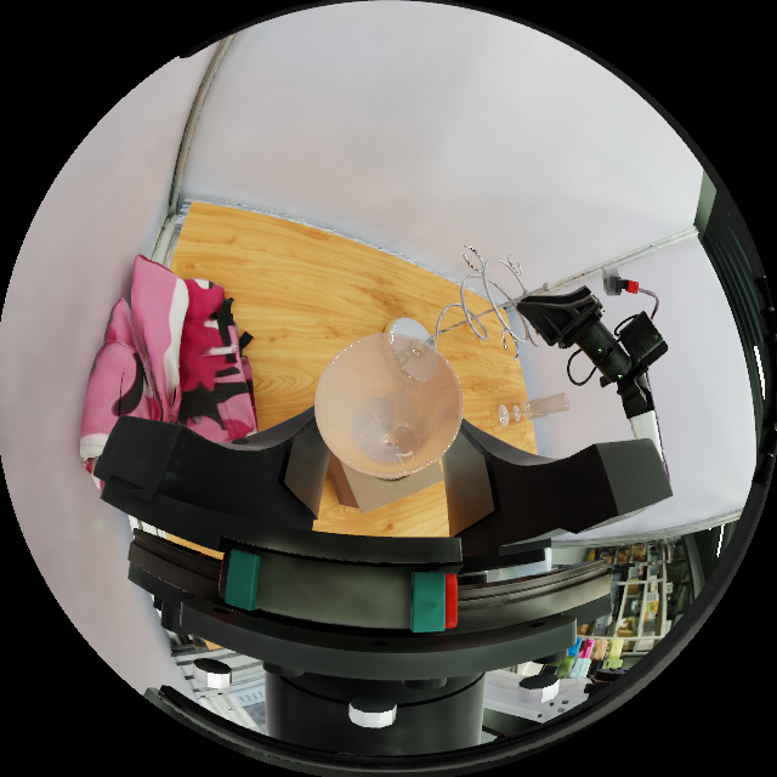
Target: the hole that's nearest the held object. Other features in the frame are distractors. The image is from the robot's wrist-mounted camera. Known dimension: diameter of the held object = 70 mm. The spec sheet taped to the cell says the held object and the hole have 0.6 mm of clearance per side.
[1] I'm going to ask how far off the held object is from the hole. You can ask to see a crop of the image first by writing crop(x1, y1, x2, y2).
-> crop(320, 370, 450, 500)
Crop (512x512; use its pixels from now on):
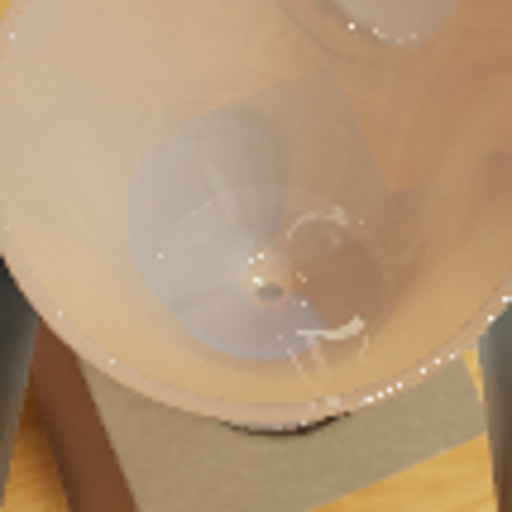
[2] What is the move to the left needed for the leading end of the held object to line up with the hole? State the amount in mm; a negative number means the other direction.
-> -2.2
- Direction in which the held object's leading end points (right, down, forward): [0.00, 0.30, 0.96]
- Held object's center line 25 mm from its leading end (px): (269, 298)
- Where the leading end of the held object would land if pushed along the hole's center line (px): (269, 312)
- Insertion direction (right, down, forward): [0.00, 0.29, 0.96]
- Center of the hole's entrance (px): (276, 322)
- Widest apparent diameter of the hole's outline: 233 px
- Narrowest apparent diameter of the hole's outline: 229 px
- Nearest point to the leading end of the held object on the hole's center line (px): (277, 316)
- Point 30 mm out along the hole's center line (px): (278, 315)
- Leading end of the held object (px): (269, 305)
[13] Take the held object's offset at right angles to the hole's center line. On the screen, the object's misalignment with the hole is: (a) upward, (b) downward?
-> (a) upward
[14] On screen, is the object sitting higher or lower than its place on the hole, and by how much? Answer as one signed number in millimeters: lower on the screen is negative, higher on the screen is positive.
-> +3.1 mm
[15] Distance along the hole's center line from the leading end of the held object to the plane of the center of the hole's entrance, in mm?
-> Can't tell exactly from nearly end-on: about 16 to 50 mm. A side view would settle it.
